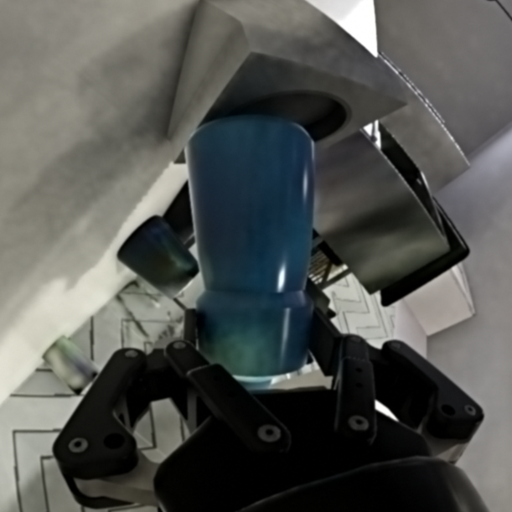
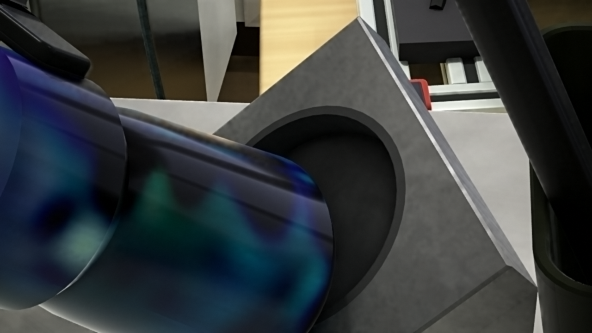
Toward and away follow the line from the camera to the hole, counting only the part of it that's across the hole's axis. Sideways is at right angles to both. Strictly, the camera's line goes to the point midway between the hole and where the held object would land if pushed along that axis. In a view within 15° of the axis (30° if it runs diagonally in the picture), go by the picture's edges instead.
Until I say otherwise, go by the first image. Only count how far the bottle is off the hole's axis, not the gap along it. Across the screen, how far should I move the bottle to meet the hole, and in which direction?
22 mm to the right
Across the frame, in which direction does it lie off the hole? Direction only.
left
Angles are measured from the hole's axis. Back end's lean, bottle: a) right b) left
b
